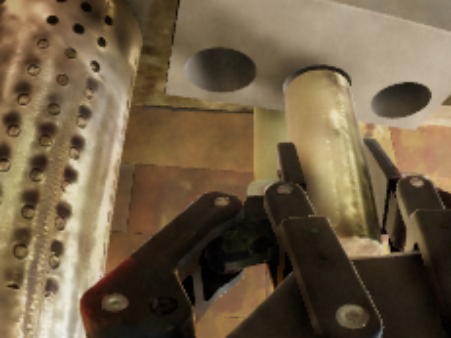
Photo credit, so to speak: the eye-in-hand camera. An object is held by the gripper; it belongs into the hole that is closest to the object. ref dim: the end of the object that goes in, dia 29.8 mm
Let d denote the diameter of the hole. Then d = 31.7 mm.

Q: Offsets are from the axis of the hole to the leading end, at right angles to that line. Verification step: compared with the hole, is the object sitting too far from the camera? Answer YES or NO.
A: NO
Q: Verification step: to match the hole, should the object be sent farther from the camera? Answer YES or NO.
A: YES
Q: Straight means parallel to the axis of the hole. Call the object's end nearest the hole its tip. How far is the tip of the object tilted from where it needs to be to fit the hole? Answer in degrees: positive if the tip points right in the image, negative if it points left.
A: -2.6°
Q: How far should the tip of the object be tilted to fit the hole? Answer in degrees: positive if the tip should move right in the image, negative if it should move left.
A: +2.6°
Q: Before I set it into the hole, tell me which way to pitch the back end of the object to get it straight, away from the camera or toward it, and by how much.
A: Away from the camera by 10.4°
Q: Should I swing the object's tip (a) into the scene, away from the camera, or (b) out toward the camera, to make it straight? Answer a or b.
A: b
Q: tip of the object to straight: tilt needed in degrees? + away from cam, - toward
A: -10.4°
